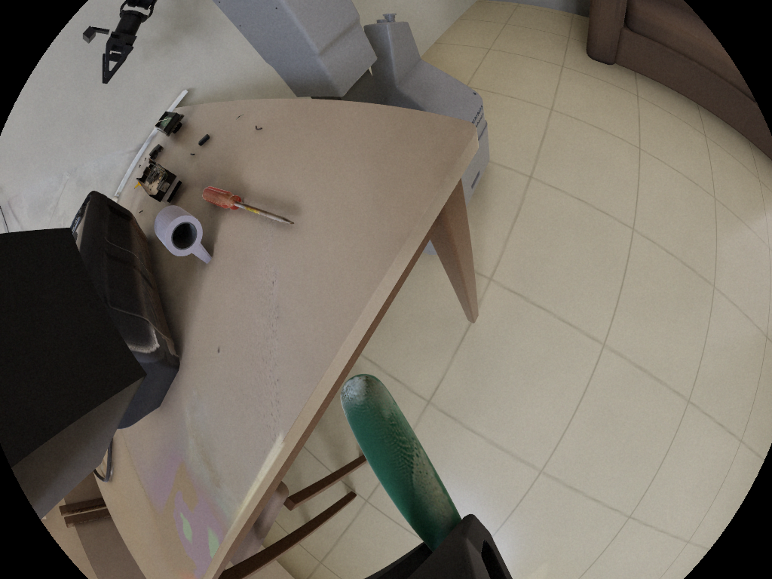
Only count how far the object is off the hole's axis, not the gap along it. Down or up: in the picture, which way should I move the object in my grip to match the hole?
down

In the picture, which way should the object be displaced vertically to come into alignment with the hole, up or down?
Down

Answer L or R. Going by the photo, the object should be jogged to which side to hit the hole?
R

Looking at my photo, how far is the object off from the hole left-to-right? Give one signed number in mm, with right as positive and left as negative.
-6.9 mm

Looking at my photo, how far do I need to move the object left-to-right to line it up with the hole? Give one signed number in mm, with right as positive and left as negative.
+6.9 mm

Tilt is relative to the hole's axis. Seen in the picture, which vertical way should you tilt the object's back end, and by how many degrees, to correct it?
Up, 6°

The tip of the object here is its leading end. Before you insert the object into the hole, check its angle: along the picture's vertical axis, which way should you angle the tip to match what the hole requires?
Down

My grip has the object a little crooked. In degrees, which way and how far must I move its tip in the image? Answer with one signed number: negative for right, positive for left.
26°
